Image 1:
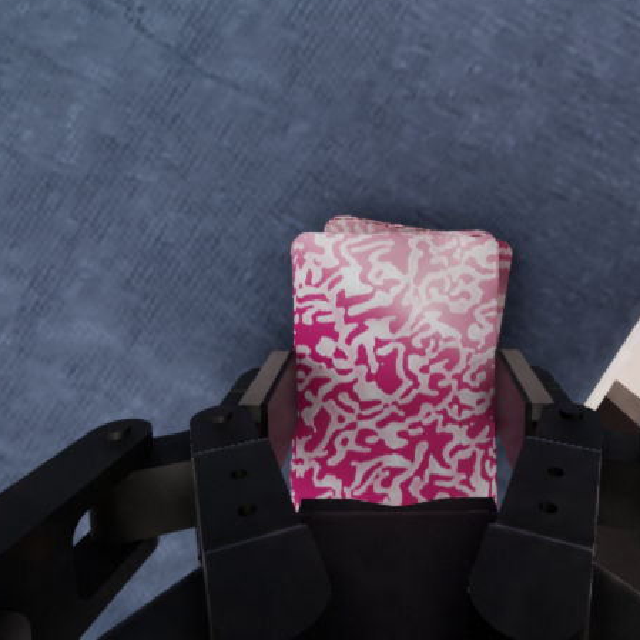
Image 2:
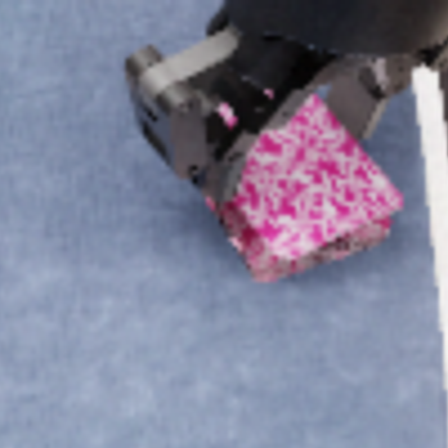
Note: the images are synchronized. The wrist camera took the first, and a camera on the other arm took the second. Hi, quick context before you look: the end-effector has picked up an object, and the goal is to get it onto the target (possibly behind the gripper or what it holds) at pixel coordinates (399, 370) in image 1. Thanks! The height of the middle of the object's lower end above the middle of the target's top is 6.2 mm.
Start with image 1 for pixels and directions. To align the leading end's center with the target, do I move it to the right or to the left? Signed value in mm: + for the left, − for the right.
-0.4

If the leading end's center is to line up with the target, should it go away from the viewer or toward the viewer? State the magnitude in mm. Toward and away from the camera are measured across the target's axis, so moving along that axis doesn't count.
toward, 0.5 mm

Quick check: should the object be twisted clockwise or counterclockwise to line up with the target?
clockwise

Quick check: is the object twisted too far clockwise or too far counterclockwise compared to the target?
counterclockwise
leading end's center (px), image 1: (398, 378)
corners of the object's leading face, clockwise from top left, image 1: (293, 234), (494, 228), (498, 517), (305, 523)
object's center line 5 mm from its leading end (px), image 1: (399, 384)
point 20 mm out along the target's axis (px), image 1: (401, 394)
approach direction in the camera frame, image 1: [-0.01, -0.06, 1.00]
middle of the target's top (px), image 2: (278, 161)
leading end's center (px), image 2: (280, 154)
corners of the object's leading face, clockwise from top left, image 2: (151, 111), (272, 56), (408, 205), (287, 265)
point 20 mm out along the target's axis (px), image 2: (285, 134)
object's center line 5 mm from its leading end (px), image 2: (282, 148)
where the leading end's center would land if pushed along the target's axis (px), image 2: (278, 162)
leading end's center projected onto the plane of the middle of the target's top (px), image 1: (398, 372)
